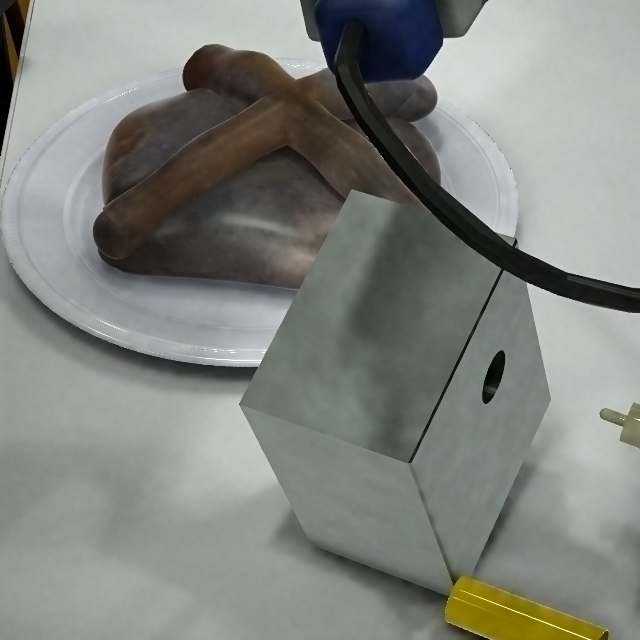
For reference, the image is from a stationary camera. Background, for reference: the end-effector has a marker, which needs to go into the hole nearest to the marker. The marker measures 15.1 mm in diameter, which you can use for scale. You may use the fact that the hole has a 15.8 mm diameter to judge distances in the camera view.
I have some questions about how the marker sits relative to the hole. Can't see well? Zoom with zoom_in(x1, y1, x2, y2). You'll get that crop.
zoom_in(380, 270, 640, 530)
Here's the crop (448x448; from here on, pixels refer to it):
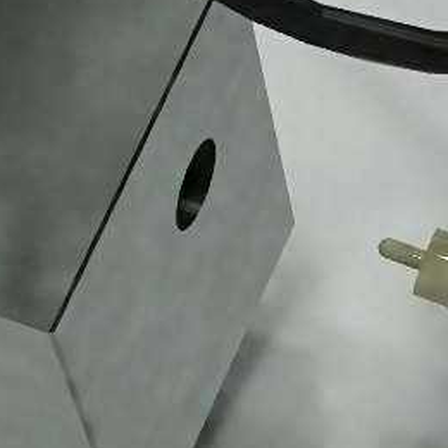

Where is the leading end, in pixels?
(378, 244)

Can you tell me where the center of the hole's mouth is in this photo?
(196, 184)

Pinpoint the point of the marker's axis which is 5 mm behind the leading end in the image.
(408, 255)

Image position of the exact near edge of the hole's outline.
(182, 180)

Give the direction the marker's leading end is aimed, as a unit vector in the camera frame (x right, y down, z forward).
[-0.91, -0.34, 0.24]

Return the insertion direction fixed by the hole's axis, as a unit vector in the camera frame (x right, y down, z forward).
[-0.88, -0.29, 0.37]

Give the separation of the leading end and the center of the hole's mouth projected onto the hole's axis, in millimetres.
31.6 mm

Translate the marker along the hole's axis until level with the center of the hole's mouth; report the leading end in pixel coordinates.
(197, 185)

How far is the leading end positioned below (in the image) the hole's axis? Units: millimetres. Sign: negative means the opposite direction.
0.0

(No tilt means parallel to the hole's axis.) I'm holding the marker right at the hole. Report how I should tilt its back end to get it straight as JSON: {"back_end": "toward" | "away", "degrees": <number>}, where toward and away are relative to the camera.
{"back_end": "toward", "degrees": 8}

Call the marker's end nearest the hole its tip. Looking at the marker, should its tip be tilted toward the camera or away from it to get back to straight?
away
